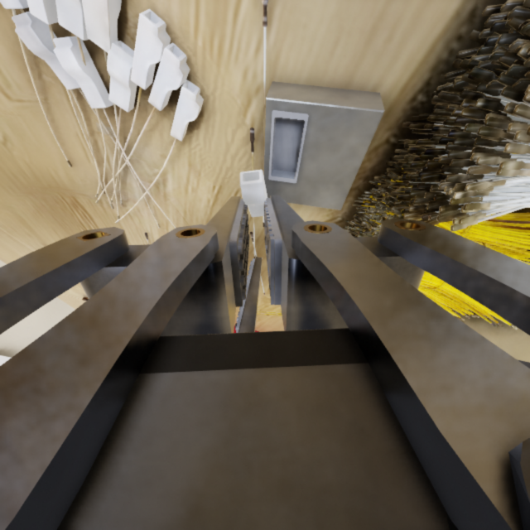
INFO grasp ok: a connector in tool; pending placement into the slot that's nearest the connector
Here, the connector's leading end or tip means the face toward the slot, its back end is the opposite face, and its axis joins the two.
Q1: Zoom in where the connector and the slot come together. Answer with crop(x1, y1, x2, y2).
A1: crop(160, 80, 320, 240)
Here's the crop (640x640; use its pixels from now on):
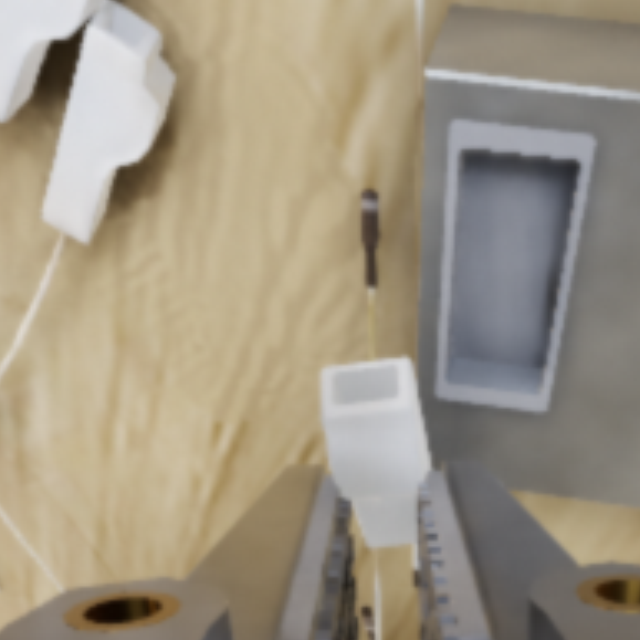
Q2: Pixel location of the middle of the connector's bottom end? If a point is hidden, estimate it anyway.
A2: (385, 439)
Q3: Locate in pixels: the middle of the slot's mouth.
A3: (504, 285)
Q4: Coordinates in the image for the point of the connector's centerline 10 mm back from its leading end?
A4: (388, 510)
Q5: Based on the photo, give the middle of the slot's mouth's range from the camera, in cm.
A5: 12.8 cm
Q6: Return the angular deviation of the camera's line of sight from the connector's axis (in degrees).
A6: 52
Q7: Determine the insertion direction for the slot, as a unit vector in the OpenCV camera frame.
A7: [0.17, -0.83, 0.53]
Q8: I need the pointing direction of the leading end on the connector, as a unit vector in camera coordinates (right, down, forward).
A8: [-0.04, -0.94, 0.33]
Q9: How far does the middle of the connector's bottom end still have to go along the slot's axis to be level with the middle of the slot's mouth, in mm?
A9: 25.7 mm
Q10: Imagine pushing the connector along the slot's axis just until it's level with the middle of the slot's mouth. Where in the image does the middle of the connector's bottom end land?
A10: (421, 318)
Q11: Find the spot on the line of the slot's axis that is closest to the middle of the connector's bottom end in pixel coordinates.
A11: (478, 409)
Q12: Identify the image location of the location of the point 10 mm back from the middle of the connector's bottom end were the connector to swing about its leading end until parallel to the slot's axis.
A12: (369, 496)
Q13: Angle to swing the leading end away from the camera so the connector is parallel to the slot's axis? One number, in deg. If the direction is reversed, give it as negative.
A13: 11
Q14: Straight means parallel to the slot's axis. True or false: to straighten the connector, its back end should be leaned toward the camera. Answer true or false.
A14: true
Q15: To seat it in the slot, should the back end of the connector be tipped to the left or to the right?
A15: left
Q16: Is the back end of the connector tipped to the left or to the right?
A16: right
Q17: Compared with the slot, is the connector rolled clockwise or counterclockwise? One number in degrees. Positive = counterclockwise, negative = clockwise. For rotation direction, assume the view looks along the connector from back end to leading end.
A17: 8
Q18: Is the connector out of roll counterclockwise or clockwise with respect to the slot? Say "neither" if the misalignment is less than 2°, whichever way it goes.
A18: Counterclockwise
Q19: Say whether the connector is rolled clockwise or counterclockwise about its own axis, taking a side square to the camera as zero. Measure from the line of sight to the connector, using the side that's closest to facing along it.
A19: Counterclockwise
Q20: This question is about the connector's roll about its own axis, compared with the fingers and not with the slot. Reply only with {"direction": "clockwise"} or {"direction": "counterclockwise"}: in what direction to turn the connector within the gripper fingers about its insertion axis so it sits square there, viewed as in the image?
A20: {"direction": "clockwise"}
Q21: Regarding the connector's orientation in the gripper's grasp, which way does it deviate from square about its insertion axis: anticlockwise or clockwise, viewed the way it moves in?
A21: Anticlockwise
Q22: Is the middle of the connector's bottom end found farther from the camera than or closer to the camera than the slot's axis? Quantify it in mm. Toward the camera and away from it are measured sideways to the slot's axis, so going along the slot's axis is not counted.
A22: 7.7 mm farther
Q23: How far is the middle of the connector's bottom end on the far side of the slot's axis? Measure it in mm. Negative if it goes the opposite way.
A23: 7.7
